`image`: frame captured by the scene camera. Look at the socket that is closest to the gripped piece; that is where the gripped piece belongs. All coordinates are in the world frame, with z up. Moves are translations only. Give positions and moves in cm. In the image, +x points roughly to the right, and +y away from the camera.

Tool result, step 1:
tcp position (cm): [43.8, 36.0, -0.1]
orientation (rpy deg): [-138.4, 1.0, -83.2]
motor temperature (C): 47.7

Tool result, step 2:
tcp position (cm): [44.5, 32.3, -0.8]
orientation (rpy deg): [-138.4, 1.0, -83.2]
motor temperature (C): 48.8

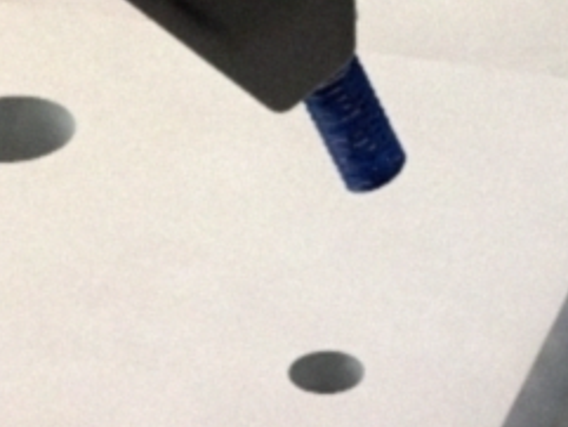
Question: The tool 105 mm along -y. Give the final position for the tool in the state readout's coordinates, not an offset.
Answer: [44.5, 21.8, -0.8]
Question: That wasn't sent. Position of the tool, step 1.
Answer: [43.8, 36.0, -0.1]
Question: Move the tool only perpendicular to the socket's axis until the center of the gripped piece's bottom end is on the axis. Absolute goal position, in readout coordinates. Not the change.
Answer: [43.8, 32.3, -0.8]
